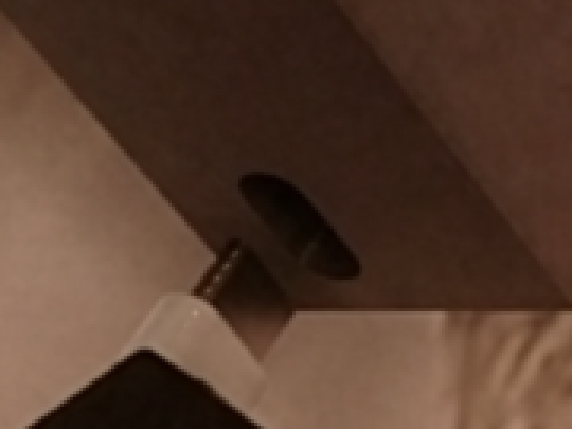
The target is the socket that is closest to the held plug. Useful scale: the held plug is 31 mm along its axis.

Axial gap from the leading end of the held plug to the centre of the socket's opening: 0.14 cm
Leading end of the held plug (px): (262, 276)
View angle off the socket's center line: 63 degrees
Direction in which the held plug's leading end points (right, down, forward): [0.50, -0.62, 0.61]
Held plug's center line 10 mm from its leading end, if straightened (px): (195, 375)
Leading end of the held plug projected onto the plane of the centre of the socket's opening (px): (271, 262)
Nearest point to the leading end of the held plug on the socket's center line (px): (290, 241)
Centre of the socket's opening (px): (299, 227)
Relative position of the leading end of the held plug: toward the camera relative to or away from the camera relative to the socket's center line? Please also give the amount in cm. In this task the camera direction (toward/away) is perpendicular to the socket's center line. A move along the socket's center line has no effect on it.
Away, 0.76 cm
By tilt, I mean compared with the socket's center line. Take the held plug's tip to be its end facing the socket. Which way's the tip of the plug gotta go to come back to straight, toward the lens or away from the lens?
Toward
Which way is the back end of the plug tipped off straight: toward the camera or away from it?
The back end is tipped toward the camera.
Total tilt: 6 degrees
